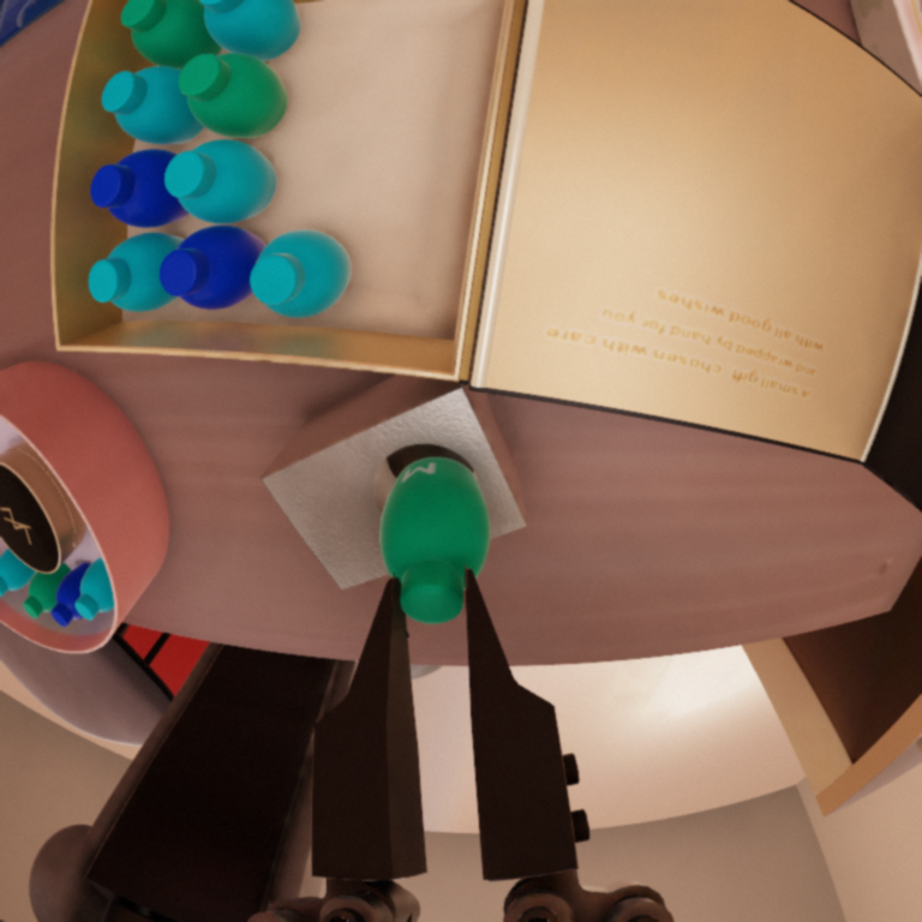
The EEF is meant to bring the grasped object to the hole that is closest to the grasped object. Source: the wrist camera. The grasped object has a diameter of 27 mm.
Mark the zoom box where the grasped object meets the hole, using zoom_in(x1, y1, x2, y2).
zoom_in(350, 400, 610, 660)
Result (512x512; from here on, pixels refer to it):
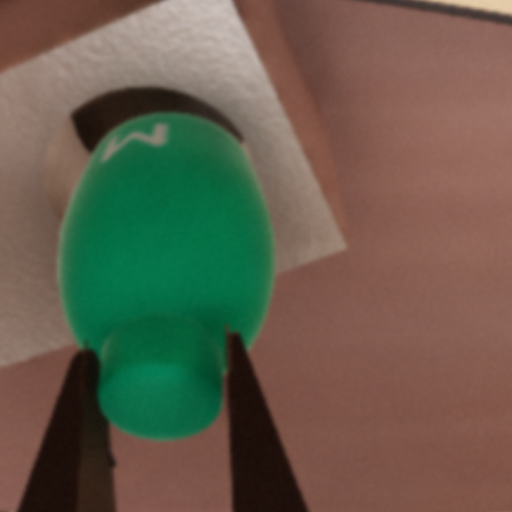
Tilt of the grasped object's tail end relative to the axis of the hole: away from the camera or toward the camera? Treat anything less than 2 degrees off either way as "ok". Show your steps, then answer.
If it were straight, the grasped object would be seen about 31° from end-on
It's seen about 36° from end-on
Its tail end leans 36 - 31 = 5° away from the camera, so its leading end points toward the camera
Answer: Away
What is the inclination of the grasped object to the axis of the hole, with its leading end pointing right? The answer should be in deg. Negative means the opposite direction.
-2
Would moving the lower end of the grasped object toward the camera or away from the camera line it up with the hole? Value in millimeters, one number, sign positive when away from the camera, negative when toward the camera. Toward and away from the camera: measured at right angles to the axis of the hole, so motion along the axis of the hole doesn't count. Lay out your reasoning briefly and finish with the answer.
Leading end at (170,178), hole at (148,183)
Gap along the axis ≈ 2.3 mm
Pushed straight in, it lands at (171,170)
Its miss has a component of 15.7 px toward the camera
Scale that way ≈ 6.02 px/mm
Offset = 15.7 / 6.02 = 2.6 mm
Answer: 2.6
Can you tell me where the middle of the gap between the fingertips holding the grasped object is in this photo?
(156,342)
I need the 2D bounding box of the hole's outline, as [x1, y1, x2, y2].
[44, 86, 255, 268]
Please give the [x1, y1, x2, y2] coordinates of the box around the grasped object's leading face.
[87, 107, 254, 242]
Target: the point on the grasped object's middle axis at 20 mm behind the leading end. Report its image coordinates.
(165,274)
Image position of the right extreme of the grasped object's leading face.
(253,187)
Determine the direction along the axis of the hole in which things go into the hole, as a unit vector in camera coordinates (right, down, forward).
[0.01, -0.45, 0.89]
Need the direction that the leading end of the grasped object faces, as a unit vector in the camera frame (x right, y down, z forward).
[-0.01, -0.53, 0.85]
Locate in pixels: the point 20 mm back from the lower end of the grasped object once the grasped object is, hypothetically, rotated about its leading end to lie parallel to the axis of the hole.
(161,262)
